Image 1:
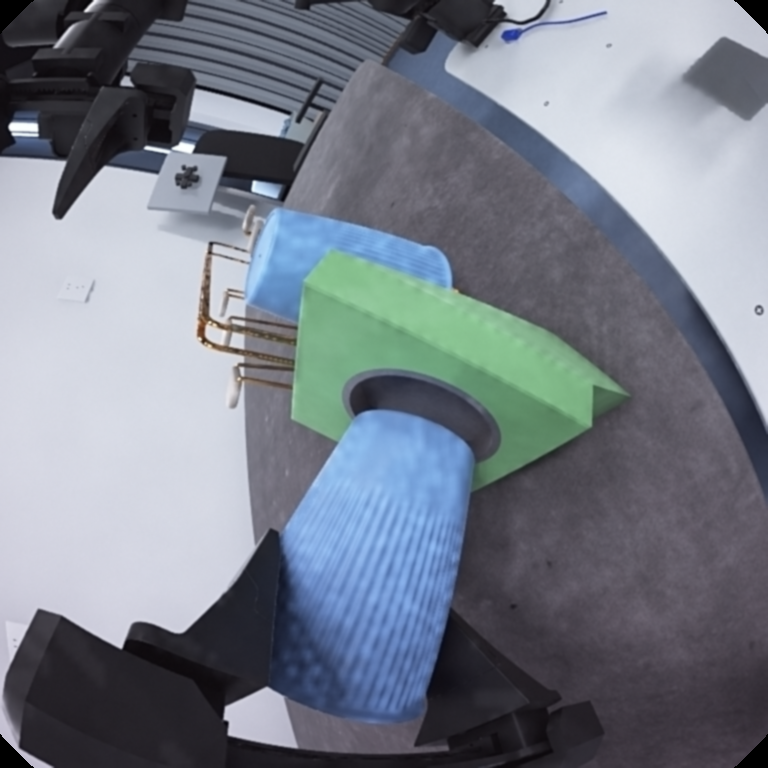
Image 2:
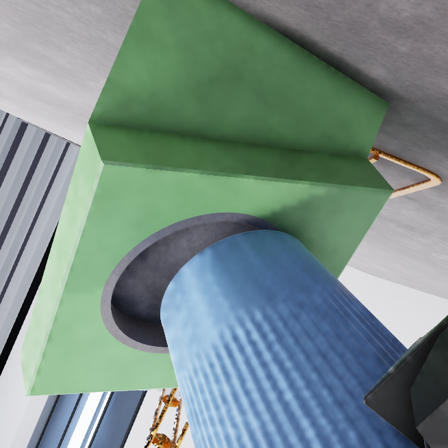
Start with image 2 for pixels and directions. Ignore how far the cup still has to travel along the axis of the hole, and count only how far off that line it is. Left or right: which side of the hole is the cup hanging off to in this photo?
right
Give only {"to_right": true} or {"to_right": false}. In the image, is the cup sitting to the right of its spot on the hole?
{"to_right": true}
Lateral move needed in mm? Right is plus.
-11.6 mm
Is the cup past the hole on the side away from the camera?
Yes
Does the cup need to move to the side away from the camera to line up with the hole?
No
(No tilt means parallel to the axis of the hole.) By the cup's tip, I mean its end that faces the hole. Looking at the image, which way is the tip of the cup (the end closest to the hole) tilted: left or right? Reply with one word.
left
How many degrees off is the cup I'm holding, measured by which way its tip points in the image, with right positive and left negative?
-3°
